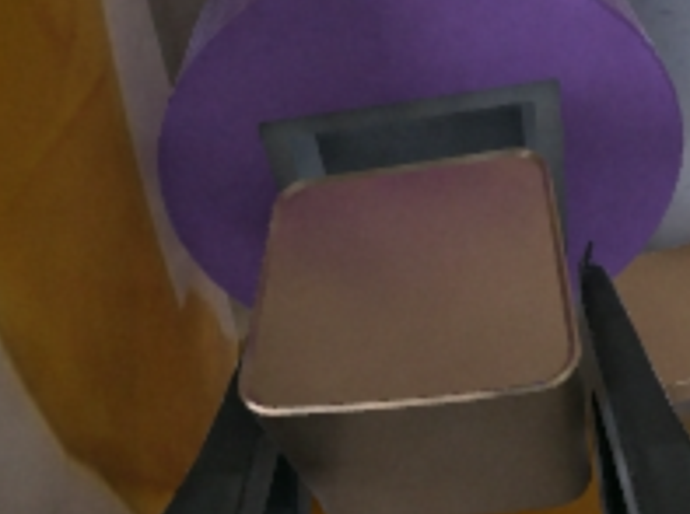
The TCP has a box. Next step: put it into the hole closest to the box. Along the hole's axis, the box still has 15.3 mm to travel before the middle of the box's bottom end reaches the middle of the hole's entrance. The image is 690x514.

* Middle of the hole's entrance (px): (425, 199)
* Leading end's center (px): (430, 240)
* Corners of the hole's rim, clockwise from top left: (284, 137), (536, 99), (545, 248), (331, 279)
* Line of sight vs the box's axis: 48 degrees
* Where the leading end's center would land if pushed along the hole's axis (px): (425, 184)
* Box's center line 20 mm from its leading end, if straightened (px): (438, 326)
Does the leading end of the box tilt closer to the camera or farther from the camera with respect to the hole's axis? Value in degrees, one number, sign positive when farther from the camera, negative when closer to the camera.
-1
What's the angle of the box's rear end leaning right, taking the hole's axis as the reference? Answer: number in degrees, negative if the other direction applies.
-4
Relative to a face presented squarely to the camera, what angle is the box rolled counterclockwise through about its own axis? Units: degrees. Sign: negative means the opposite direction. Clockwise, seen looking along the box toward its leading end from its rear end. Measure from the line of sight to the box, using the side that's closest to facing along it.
11
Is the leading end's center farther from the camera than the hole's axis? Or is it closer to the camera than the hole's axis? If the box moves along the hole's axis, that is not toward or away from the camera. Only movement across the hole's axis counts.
Closer
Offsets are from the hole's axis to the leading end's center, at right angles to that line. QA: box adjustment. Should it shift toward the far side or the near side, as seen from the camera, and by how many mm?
Far side, 4 mm
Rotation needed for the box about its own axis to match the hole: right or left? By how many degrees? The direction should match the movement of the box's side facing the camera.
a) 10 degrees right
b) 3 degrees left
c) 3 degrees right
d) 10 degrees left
c
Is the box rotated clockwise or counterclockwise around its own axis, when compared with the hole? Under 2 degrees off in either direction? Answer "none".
Counterclockwise
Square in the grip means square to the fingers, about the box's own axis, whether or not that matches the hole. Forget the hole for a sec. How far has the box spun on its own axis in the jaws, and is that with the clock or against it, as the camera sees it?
4 degrees against the clock
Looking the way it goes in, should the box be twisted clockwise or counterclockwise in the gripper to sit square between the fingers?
It should be twisted clockwise in the gripper.
